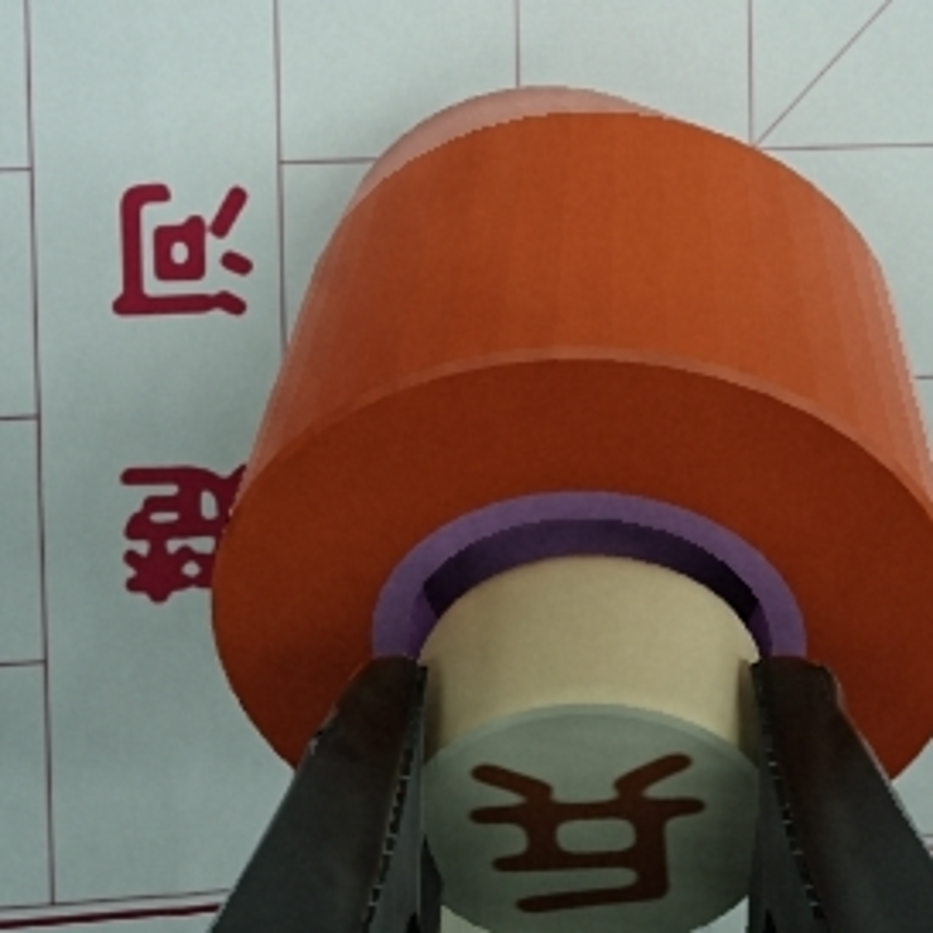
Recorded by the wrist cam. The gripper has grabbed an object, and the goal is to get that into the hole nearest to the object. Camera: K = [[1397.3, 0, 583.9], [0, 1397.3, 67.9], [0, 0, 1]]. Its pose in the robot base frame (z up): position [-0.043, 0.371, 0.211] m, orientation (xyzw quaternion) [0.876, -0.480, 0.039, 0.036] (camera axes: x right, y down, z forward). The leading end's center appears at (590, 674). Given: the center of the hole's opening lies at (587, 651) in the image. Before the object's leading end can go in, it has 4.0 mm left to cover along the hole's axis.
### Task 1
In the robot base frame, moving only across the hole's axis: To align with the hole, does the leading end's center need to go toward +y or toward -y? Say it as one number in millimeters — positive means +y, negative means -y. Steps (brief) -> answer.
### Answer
Move to the right ≈ -0.2 mm, along [0.50, -0.85, 0.12]
Move away from the viewer ≈ 2.5 mm, along [-0.74, -0.50, -0.45]
y: -0.2 × -0.85 + 2.5 × -0.5 = -1.1 mm
Answer: -1.1

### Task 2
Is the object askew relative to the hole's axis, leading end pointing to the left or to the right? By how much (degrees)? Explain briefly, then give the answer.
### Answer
Leading end at (590, 674)
10 mm back along its center line: (589, 802)
If it were straight, that would be at (585, 804)
The difference has a component of 4.3 px to the right
At about 15.26 px/mm, that's 4.3 / 15.26 = 0.3 mm
Its tail end leans asin(0.3 / 10) = 2° that way, so its leading end points to the left
Answer: left, 2 degrees

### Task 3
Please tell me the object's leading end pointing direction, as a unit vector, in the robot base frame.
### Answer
[0.41, 0.15, -0.90]

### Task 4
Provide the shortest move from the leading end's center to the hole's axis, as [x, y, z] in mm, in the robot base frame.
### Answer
[-2.0, -1.1, -1.1]

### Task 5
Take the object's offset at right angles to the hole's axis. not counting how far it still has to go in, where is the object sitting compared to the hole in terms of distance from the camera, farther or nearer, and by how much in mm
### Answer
nearer, 2.5 mm

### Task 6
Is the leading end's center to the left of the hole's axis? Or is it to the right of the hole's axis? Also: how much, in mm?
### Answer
right, 0.2 mm

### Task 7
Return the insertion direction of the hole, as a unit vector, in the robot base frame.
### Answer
[0.44, 0.14, -0.89]
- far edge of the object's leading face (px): (585, 789)
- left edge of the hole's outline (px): (405, 643)
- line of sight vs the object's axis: 50 degrees
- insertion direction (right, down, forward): [0.03, -0.47, 0.88]
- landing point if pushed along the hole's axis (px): (591, 628)
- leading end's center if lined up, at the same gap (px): (586, 698)
